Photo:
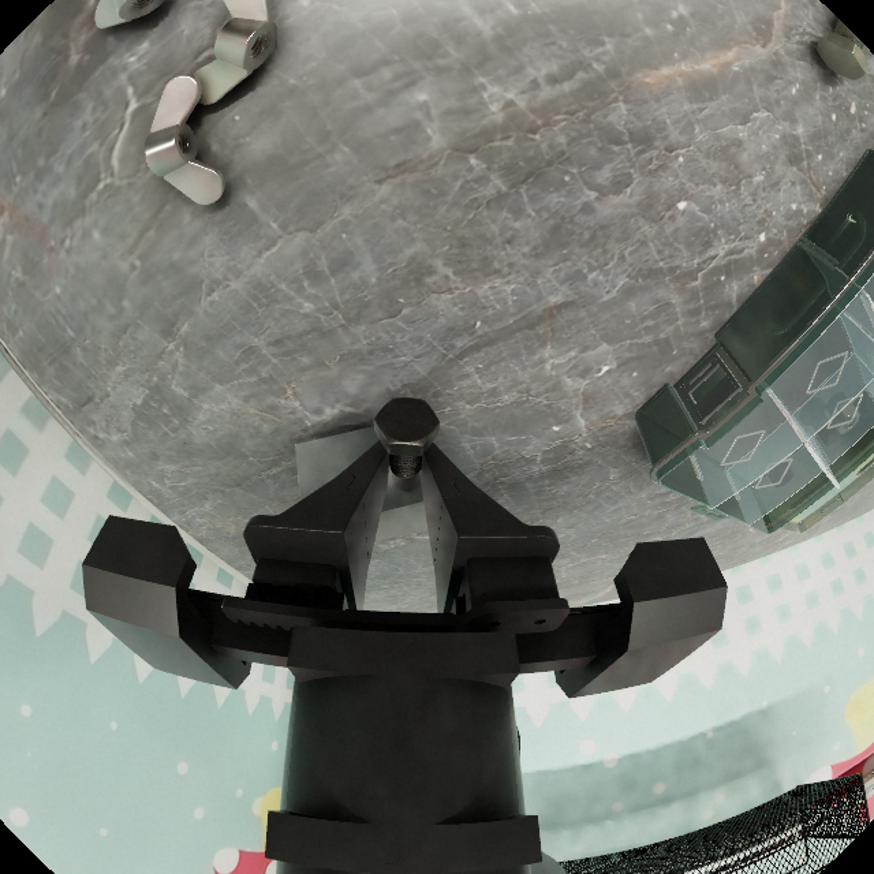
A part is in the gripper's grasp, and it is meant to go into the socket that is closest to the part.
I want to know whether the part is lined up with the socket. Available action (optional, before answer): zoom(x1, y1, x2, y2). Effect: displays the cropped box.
zoom(320, 360, 520, 560)
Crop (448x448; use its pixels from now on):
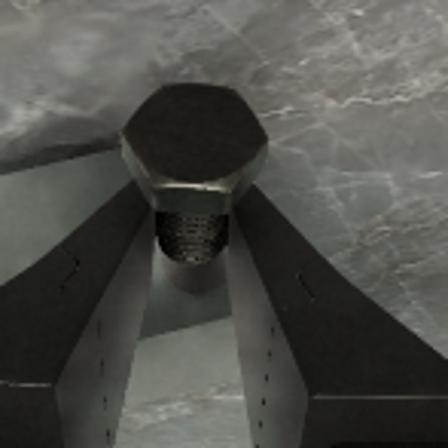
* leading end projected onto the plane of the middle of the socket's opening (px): (197, 293)
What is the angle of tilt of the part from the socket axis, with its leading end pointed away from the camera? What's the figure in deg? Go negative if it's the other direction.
8
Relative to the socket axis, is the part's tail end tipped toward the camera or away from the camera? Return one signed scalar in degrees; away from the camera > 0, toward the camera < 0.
-8
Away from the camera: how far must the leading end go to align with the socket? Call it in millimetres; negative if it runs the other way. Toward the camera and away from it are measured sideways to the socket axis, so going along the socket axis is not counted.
7.9
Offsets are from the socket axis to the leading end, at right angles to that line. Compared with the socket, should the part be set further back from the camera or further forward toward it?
Further back
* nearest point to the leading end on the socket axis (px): (191, 207)
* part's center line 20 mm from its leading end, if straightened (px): (184, 168)
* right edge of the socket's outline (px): (233, 260)
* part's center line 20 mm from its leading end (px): (193, 179)
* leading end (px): (191, 238)
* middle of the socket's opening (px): (197, 263)
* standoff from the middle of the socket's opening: 18.8 mm
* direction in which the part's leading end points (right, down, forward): [-0.08, 0.58, 0.81]
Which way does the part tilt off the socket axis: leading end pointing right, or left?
left
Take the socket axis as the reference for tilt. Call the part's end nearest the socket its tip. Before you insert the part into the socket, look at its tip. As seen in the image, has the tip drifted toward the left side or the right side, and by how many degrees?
The left side, 4 degrees
